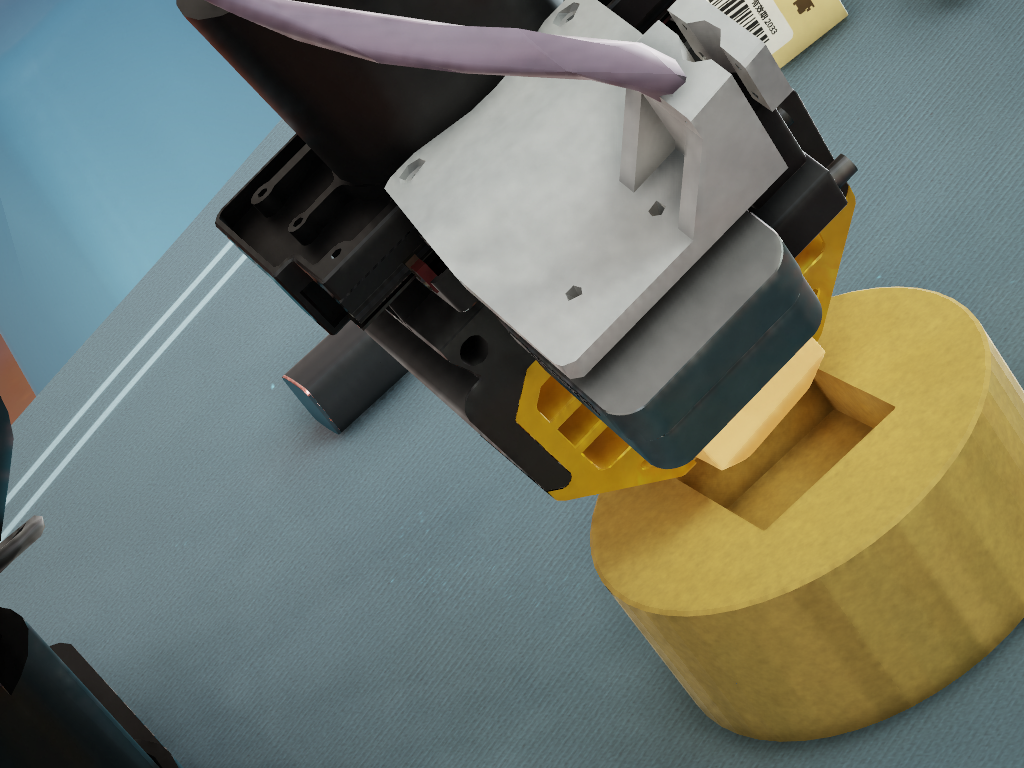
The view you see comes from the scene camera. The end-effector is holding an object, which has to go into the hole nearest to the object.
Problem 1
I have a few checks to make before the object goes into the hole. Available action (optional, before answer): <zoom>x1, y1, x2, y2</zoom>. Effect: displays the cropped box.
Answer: <zoom>540, 280, 970, 710</zoom>
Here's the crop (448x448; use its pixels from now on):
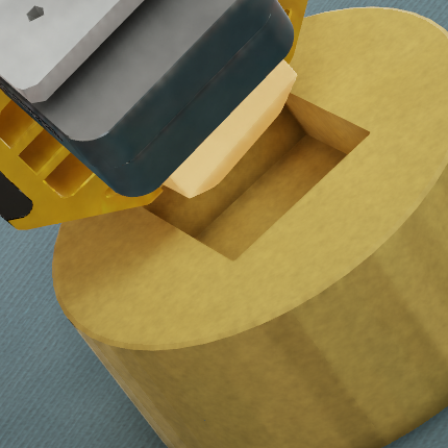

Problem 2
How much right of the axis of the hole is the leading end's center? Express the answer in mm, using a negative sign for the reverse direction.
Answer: -1.4

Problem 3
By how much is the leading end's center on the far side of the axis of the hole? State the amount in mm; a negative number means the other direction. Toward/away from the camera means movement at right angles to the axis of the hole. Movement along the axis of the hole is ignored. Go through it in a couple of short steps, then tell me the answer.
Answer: Leading end at x=219, y=133, hole at x=253, y=170
Gap along the axis ≈ 5.5 mm
Pushed straight in, it lands at x=232, y=152
Its miss has a component of 26.7 px farther from the camera
Scale that way ≈ 2.67 px/mm
Offset = 26.7 / 2.67 = 10.0 mm
So: 10.0

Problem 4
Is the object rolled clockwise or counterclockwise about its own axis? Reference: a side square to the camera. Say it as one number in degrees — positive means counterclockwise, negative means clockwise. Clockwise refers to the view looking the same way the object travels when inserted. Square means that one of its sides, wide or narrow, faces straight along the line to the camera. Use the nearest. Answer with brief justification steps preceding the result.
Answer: Across its leading end, its midline runs from x=174, y=184 to x=263, y=81
Square to the camera, that would run from x=168, y=180 to x=269, y=85
So it's rolled about 11° counterclockwise
So: 11

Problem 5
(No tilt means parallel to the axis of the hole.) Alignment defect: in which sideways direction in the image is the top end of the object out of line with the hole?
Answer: Left

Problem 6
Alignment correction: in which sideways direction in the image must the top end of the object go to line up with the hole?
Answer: Right

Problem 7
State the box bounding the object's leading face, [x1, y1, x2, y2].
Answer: [142, 67, 298, 202]

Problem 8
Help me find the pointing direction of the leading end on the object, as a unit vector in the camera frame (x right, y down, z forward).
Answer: [0.63, 0.63, 0.45]

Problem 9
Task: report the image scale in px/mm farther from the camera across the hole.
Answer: 2.7

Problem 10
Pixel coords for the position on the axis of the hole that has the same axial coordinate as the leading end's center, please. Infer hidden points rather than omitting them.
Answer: x=240, y=150
